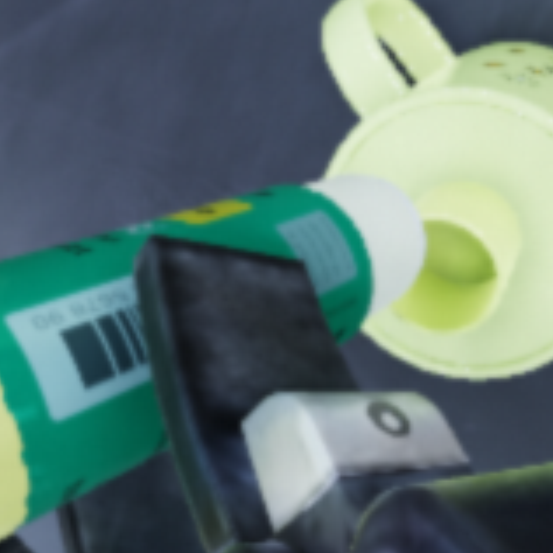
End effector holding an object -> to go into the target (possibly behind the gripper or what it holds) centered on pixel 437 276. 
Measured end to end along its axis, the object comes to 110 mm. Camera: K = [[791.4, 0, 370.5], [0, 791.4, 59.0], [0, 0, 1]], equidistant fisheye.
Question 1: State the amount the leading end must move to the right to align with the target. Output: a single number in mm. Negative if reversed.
+8
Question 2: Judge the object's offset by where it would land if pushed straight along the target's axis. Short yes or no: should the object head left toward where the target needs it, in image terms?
No
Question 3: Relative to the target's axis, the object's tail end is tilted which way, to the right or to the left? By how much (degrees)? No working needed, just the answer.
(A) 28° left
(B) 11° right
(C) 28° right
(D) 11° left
D
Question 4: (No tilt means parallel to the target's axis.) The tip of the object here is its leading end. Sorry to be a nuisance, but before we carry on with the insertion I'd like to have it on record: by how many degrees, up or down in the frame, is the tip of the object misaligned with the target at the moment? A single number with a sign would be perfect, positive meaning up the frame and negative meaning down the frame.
-4°
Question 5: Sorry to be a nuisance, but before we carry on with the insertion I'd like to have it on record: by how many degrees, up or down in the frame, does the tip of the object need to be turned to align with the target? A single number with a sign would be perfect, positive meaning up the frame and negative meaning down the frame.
+4°
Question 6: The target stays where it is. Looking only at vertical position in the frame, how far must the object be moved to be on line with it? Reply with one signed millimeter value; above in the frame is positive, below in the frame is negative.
-17 mm
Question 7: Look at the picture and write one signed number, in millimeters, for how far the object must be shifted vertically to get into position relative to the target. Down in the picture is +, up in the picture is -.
+17 mm
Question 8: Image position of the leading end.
(370, 236)
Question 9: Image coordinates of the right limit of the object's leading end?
(427, 246)
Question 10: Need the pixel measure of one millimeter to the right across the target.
4.3
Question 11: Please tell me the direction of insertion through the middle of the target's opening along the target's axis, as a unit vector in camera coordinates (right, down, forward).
[0.32, -0.13, 0.94]
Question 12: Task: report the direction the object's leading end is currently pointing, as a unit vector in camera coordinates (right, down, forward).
[0.50, -0.04, 0.87]
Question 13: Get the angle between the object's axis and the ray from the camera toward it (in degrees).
33
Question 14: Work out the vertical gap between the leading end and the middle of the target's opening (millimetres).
24
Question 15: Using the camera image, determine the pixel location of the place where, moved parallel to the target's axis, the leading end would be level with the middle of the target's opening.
(404, 201)
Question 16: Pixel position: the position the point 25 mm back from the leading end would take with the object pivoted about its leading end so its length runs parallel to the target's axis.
(322, 284)
